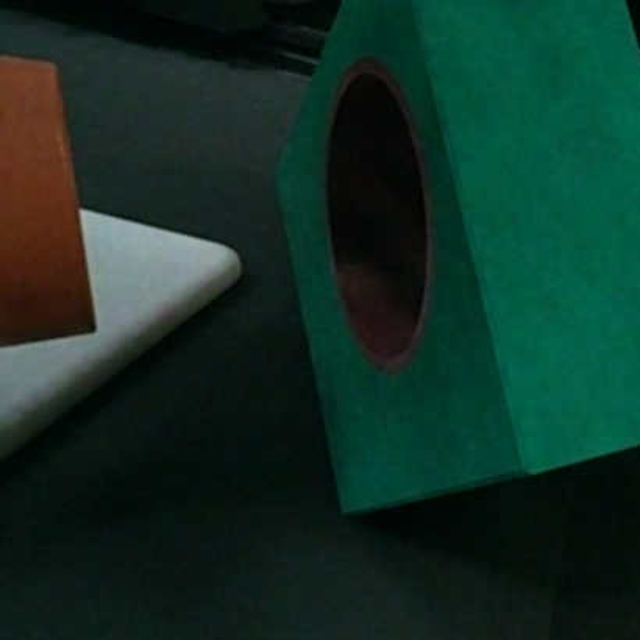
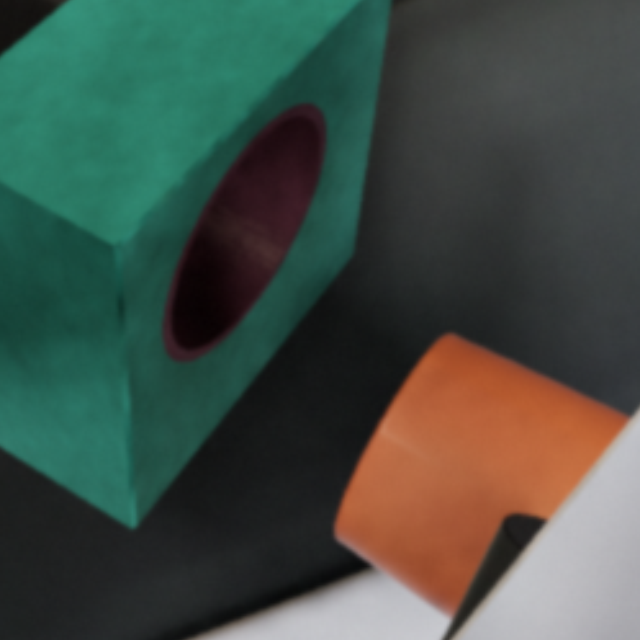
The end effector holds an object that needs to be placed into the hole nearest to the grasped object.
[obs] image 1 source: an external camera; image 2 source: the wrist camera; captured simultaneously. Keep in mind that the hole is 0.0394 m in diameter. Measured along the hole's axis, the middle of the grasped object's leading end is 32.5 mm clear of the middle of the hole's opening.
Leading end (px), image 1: x=78, y=203
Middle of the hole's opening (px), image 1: x=370, y=221
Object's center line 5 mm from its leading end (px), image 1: x=29, y=203
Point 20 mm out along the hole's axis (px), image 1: x=209, y=224
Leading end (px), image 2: x=394, y=434
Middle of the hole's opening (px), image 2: x=249, y=233
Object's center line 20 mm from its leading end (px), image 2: x=513, y=503
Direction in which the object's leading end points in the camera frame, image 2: [-0.86, -0.45, 0.24]
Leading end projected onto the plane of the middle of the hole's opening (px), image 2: x=212, y=330
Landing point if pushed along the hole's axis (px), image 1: x=332, y=202
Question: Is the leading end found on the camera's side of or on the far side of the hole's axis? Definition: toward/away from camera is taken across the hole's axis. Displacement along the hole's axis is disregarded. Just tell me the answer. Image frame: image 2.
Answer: Far side
